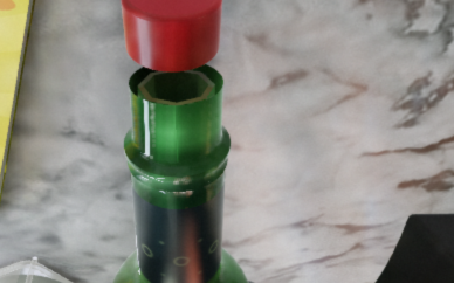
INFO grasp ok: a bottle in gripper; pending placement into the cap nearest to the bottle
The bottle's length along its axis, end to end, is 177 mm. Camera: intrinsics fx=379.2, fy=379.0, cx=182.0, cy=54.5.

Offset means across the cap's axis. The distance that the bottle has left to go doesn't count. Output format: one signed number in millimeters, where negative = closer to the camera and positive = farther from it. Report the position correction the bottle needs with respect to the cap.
10
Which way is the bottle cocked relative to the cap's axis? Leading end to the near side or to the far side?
far side
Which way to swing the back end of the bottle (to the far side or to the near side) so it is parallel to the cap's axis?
far side
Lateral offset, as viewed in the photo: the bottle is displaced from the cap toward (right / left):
Right
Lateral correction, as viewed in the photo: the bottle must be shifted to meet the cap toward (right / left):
Left
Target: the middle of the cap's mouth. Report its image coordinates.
(172, 42)
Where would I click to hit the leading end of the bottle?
(176, 80)
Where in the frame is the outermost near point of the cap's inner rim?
(173, 71)
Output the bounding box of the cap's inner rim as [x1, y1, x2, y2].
[127, 19, 218, 71]
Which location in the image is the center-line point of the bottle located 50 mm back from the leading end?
(179, 231)
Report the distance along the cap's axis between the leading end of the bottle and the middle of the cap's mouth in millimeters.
4 mm
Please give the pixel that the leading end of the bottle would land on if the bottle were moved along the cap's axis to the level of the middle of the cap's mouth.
(175, 66)
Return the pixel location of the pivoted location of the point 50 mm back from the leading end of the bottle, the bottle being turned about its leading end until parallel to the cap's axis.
(178, 201)
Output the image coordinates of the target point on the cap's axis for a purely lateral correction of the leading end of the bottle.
(173, 55)
